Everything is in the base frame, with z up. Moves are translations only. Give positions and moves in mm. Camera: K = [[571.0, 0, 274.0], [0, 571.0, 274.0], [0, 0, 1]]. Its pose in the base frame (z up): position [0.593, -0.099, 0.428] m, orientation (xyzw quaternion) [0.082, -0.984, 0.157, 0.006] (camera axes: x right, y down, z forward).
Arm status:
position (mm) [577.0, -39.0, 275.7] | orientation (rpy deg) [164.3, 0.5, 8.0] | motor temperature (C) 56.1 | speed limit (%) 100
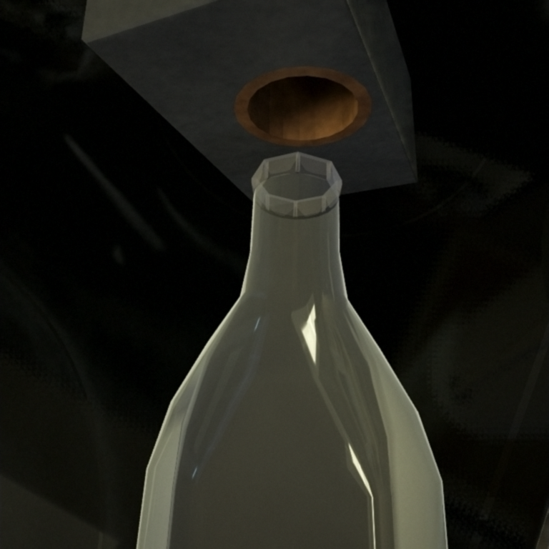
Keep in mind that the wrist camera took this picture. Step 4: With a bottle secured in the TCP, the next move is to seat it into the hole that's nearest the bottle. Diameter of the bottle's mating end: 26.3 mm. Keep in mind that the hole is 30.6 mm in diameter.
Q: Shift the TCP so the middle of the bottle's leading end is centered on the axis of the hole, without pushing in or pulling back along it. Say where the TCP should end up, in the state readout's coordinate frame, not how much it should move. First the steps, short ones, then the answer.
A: Now at [577.0, -39.0, 275.7]
Move by [-0.9, -0.1, 9.8]
x: 577.0 - 0.9 = 576.1
y: -39.0 - 0.1 = -39.1
z: 275.7 + 9.8 = 285.5
So: [576.1, -39.1, 285.5]
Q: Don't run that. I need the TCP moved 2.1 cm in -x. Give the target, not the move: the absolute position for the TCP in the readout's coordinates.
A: [556.0, -39.0, 275.7]
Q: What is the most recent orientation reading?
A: [164.3, 0.5, 8.0]
